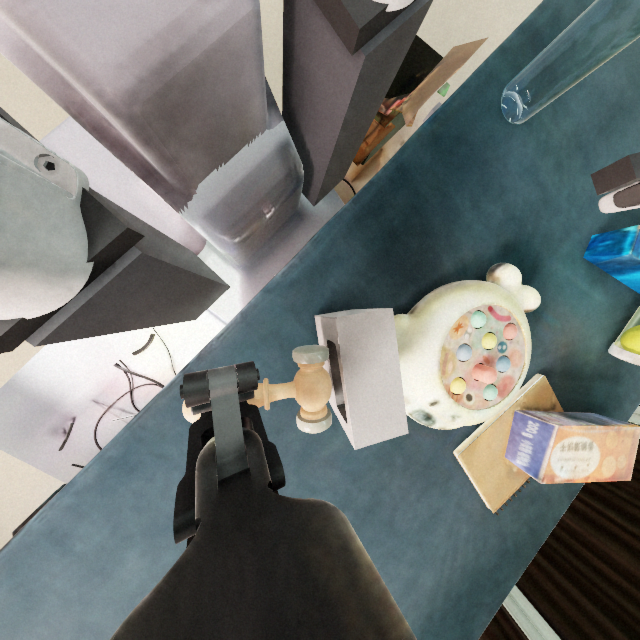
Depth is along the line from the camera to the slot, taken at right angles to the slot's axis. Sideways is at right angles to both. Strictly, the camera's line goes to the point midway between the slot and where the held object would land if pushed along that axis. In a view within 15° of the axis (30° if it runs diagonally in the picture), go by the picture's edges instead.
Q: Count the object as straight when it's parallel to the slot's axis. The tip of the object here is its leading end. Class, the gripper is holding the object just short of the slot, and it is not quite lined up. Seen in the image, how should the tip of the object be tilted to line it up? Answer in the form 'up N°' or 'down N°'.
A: up 4°
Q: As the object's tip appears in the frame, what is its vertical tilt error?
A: Tip tilted down
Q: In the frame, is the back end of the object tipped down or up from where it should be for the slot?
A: up
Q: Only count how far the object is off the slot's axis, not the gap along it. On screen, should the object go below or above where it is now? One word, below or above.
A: above
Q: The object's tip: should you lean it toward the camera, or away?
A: toward
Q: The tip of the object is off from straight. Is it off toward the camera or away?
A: away
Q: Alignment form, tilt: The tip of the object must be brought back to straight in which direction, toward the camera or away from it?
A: The tip must be brought back 6° toward the camera.
